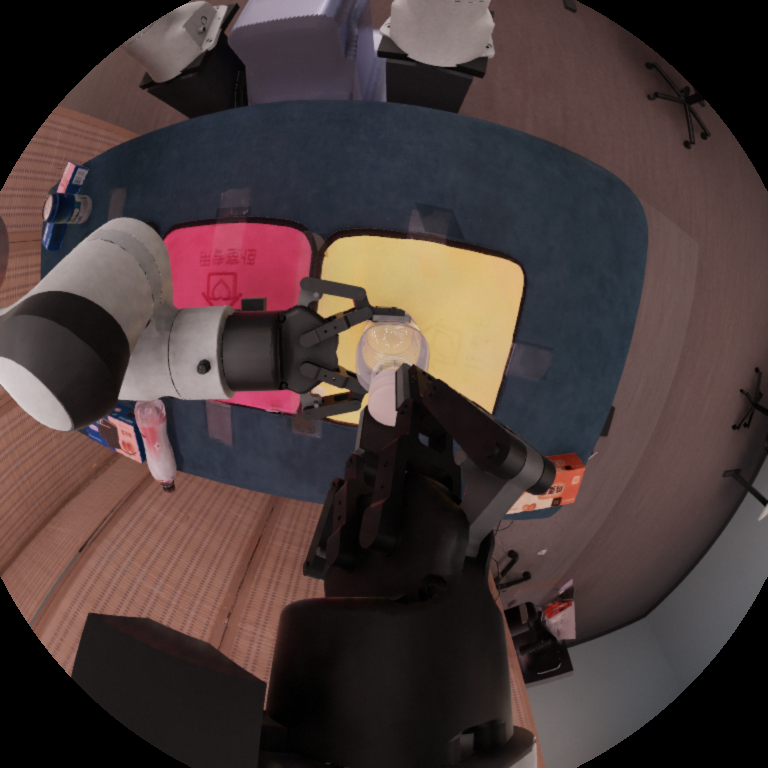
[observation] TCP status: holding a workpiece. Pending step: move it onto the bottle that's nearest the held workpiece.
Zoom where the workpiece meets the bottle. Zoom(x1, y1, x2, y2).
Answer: zoom(350, 330, 450, 430)
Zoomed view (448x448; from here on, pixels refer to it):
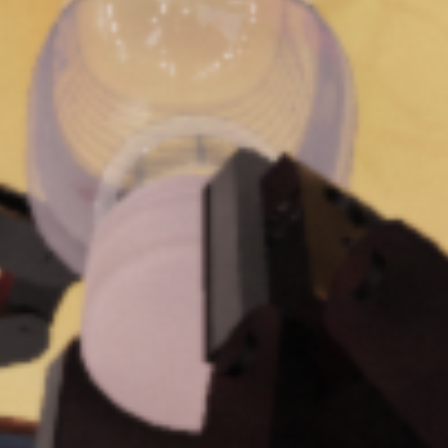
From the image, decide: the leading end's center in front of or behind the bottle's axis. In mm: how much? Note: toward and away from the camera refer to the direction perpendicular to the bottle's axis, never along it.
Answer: 0 mm
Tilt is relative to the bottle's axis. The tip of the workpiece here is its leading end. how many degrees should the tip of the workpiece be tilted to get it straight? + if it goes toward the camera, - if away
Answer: -15.5°
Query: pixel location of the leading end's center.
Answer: x=201, y=269
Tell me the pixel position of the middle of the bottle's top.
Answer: x=198, y=246
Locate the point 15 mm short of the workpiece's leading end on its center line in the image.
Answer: x=200, y=338
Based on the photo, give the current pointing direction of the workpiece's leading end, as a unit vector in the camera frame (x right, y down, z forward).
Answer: [0.04, -0.58, 0.81]
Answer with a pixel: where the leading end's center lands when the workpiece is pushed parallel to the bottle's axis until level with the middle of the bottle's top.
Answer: x=200, y=245
